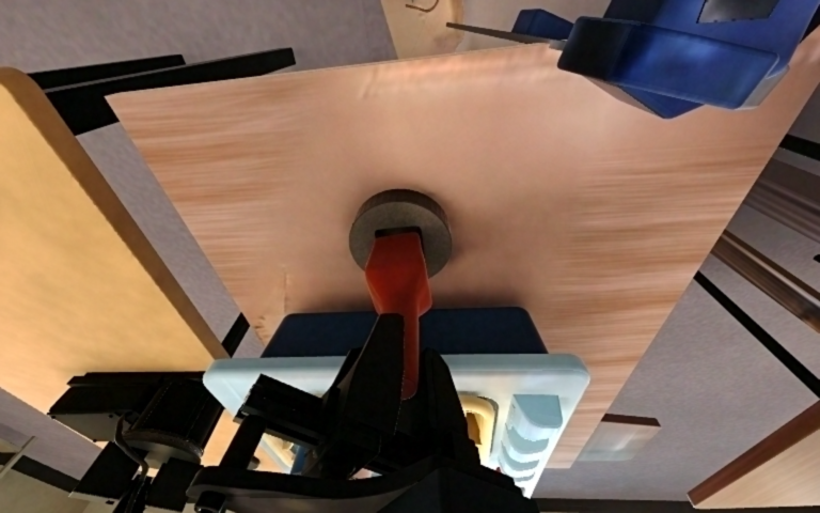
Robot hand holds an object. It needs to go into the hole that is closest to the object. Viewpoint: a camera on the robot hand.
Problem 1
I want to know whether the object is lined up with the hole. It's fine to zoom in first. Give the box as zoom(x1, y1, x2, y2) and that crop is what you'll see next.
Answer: zoom(320, 180, 490, 350)
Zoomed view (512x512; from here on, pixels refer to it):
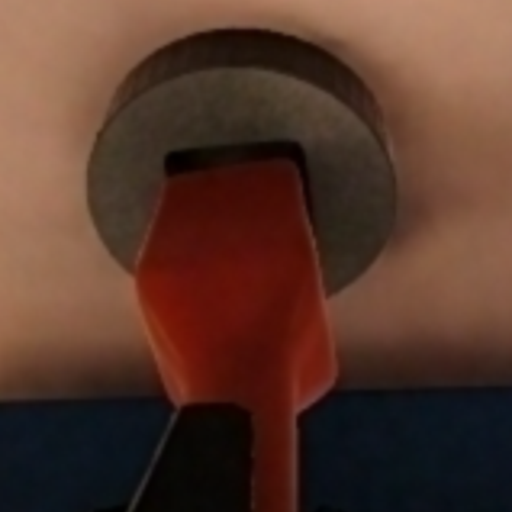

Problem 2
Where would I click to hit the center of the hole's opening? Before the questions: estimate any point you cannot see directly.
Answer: [240, 205]

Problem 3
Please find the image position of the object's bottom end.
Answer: [238, 228]

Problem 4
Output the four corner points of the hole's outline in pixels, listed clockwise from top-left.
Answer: [158, 150], [303, 138], [317, 256], [184, 265]

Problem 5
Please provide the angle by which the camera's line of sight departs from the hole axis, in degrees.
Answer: 36

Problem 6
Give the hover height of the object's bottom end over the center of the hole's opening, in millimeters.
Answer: 8.6

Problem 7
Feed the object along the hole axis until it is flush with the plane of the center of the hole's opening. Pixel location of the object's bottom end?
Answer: [240, 206]

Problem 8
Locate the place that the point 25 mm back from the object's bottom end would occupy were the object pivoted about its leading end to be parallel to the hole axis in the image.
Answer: [230, 302]

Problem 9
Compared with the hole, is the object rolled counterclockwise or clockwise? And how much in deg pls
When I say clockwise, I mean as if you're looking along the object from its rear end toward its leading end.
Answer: 2 deg counterclockwise

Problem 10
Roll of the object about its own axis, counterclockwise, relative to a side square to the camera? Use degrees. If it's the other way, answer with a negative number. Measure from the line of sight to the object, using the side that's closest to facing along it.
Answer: 10

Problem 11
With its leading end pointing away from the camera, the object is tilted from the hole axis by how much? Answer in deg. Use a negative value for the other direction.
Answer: 9

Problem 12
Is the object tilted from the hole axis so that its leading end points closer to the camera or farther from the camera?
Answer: farther

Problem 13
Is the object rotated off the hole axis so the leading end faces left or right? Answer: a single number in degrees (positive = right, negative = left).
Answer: -3

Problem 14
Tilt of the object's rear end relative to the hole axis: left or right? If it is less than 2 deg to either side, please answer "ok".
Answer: right
